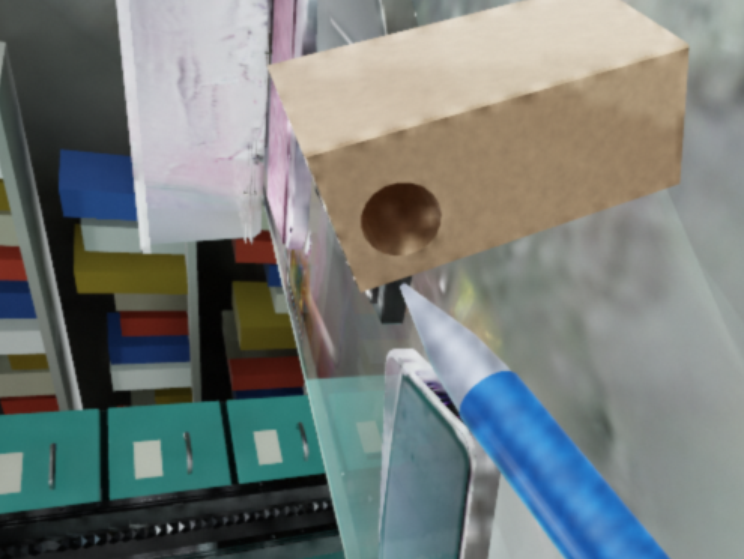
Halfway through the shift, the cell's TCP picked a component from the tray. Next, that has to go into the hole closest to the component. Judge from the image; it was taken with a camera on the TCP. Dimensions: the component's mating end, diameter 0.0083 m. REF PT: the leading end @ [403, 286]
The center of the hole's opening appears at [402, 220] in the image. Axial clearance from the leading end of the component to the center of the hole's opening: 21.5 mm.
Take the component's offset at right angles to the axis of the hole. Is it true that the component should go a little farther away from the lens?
Yes
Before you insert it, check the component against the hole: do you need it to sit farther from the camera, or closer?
Farther
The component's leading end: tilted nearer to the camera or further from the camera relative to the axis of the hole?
Nearer
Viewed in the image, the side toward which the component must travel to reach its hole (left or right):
Right
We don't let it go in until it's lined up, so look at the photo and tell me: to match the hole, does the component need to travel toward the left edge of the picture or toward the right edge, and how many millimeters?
Toward the right edge, 4.2 mm
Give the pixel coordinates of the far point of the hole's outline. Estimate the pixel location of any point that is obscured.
[417, 251]
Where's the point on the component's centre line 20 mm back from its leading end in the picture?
[481, 386]
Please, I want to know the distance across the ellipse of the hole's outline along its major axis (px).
82 px
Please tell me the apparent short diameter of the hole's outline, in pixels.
72 px
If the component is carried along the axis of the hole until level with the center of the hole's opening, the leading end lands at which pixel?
[364, 206]
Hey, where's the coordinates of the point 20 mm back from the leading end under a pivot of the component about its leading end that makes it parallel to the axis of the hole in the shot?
[451, 386]
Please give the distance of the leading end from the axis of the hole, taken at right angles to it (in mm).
6.4 mm
